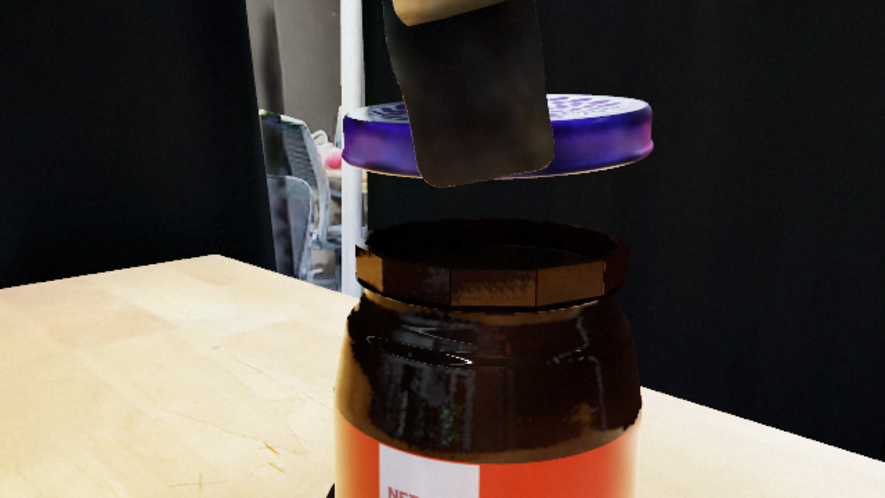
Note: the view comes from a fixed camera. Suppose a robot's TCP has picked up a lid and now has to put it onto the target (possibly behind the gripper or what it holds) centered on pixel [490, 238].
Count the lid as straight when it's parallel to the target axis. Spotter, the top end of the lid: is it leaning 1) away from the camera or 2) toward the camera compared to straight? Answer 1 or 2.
2

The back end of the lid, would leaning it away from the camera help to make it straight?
Yes

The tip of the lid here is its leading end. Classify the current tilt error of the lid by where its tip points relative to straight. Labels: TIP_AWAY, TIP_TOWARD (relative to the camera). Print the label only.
TIP_AWAY

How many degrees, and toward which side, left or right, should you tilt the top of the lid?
1.9 degrees, right

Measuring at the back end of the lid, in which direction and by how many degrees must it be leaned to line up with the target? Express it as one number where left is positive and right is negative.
-1.9°

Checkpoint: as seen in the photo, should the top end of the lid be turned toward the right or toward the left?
right
